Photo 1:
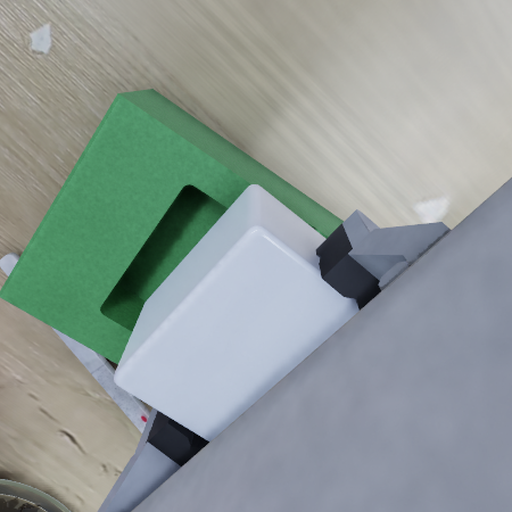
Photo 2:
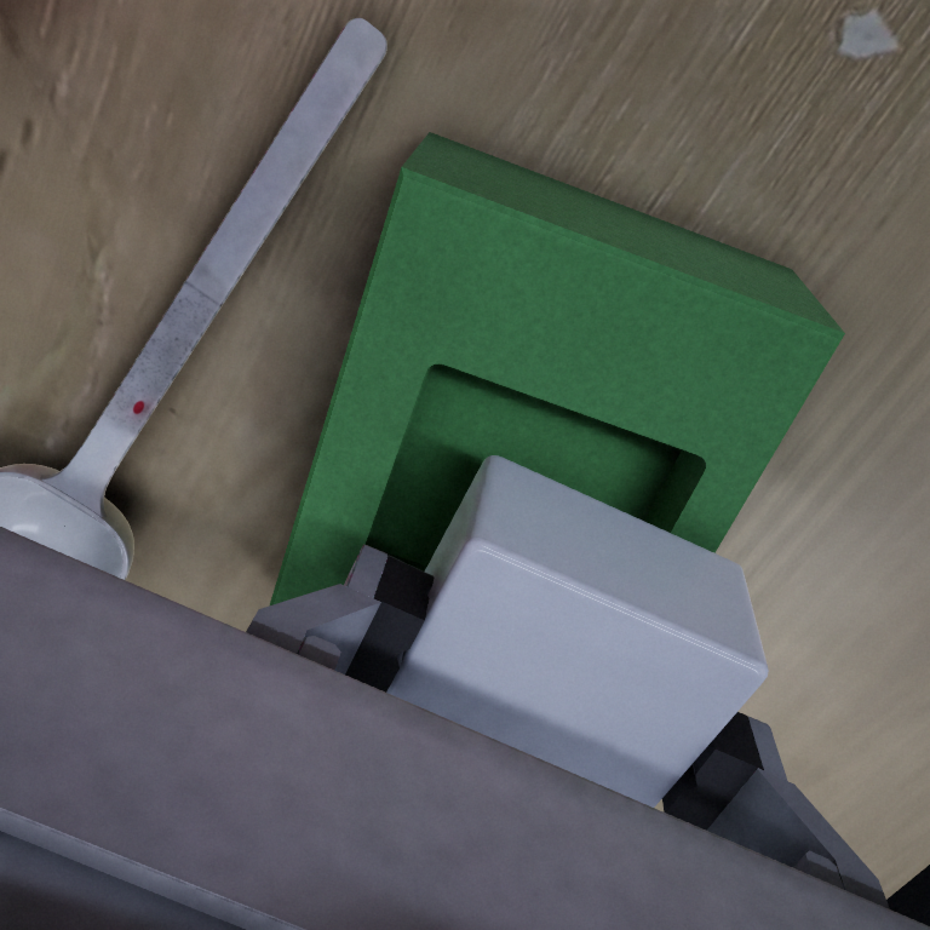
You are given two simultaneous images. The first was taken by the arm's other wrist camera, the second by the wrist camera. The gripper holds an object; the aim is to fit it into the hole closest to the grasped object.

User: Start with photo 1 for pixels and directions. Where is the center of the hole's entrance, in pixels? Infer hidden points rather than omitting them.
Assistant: (212, 294)

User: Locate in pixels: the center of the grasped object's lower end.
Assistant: (263, 297)

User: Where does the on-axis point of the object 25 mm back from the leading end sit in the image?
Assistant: (267, 357)

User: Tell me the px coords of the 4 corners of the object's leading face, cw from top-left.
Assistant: (253, 180), (388, 288), (271, 392), (141, 305)

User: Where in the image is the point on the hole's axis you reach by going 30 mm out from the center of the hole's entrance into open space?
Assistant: (200, 361)

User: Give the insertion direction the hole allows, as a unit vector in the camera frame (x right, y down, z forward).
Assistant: [0.02, -0.26, 0.97]

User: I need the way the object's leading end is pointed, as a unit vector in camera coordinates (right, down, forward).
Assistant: [0.01, -0.30, 0.95]

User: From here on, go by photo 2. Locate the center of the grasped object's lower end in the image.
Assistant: (555, 609)

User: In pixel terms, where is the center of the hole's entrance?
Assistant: (519, 528)

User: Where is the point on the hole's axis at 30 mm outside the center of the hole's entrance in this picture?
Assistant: (513, 620)

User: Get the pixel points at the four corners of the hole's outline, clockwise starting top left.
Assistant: (430, 359), (710, 459), (593, 670), (349, 590)

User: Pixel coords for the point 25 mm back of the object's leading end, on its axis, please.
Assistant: (549, 696)

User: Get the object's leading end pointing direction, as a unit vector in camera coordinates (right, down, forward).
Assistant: [0.12, -0.49, 0.86]

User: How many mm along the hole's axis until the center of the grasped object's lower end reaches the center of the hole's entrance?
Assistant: 6.2 mm

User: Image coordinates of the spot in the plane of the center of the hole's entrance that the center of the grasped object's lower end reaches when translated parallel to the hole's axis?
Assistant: (555, 591)

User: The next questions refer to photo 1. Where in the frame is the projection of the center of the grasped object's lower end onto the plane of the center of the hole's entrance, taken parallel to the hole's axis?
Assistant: (262, 286)

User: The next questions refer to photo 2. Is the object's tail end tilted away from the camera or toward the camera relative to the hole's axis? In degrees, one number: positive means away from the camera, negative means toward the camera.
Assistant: 1

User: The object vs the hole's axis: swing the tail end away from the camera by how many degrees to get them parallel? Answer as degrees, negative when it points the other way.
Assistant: -1

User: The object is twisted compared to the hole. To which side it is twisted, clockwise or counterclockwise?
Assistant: Clockwise

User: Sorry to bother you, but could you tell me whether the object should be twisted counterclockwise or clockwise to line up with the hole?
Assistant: Counterclockwise

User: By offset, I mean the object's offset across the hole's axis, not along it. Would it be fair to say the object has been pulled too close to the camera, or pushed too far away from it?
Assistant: pushed

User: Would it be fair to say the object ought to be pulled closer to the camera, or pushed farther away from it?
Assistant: pulled

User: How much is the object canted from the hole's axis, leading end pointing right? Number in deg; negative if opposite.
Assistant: 2

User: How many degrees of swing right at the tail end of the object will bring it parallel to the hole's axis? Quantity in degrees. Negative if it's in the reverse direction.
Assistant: 2

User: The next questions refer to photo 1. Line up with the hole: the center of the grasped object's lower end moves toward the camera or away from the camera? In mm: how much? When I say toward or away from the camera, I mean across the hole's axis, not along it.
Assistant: Away, 4.5 mm

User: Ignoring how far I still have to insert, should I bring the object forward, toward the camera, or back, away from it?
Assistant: I should bring it back.
